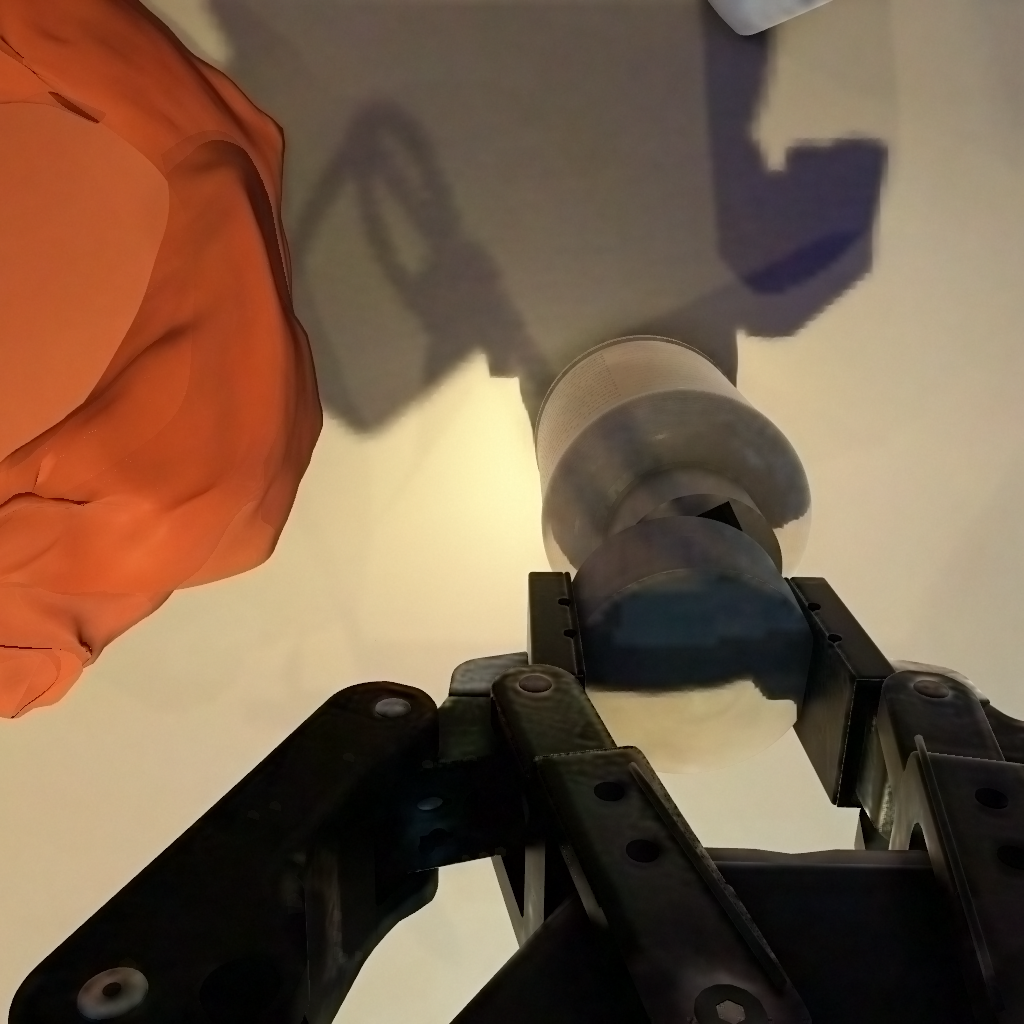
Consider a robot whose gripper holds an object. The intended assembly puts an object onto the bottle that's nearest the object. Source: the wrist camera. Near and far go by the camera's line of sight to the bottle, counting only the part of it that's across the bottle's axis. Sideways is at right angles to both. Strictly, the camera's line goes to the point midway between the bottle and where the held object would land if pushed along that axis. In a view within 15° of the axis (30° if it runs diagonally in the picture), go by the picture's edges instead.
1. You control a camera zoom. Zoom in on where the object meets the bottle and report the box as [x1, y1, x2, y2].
[480, 360, 930, 810]
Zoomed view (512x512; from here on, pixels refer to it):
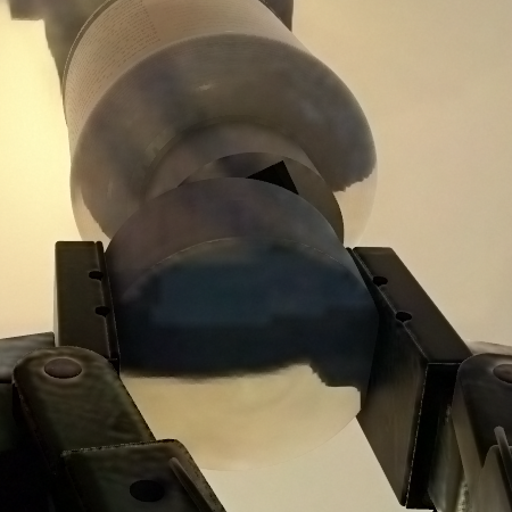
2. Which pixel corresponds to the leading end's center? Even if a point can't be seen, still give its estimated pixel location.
(221, 288)
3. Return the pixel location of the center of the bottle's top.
(249, 241)
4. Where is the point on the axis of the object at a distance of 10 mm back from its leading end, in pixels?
(230, 325)
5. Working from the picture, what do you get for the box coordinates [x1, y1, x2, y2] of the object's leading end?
[96, 177, 346, 389]
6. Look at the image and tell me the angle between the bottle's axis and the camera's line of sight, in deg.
26
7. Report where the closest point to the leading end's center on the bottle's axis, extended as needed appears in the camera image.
(264, 275)
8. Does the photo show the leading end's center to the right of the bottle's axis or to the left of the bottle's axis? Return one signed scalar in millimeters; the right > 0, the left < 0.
-7
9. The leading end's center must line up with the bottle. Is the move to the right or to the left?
right
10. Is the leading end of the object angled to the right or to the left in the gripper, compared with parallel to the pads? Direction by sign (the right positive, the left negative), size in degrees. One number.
0
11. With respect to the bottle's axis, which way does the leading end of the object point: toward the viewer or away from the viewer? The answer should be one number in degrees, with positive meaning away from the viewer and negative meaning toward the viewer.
-5
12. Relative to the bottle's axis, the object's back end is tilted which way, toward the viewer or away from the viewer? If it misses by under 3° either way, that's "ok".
away
